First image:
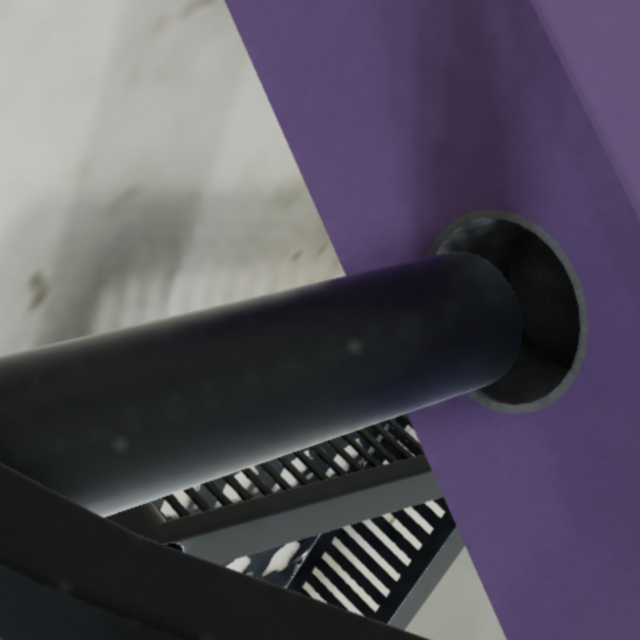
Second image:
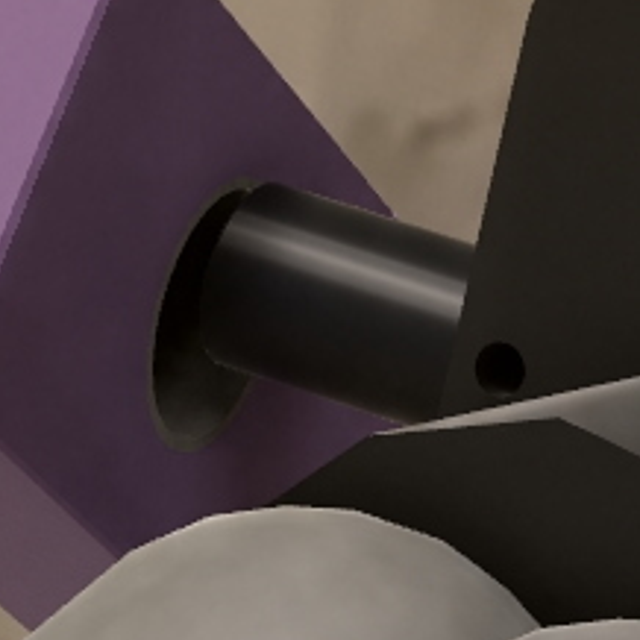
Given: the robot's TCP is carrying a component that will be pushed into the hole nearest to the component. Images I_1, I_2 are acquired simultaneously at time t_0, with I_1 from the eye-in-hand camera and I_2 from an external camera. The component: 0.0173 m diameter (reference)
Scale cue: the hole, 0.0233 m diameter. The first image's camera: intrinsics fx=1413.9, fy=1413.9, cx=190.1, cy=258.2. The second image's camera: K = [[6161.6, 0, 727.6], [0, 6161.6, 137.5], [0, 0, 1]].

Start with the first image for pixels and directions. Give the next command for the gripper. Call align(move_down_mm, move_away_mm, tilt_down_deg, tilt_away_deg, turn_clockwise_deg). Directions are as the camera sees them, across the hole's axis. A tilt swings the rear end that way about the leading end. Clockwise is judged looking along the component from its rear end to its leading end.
align(0.3, -4.9, 0, 3, 0)
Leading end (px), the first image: (464,319)
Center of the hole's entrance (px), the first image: (499,312)
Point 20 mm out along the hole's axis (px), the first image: (390,344)
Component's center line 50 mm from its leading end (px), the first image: (169,403)
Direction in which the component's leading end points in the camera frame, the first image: [0.73, -0.14, 0.67]
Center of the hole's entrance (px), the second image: (216,314)
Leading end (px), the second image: (248,273)
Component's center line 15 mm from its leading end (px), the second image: (392,319)
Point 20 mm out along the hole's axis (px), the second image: (414,367)
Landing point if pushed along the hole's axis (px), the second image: (240,271)
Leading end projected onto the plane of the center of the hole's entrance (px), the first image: (468,317)

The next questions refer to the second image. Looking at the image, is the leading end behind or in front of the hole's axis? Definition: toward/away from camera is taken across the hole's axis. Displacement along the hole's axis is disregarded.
Behind

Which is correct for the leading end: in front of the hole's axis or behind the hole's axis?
Behind

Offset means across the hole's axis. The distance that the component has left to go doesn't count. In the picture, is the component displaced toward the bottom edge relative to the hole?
No

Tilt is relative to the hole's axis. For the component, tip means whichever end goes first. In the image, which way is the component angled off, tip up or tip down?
Tip up

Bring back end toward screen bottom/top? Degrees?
Toward screen top, 3°
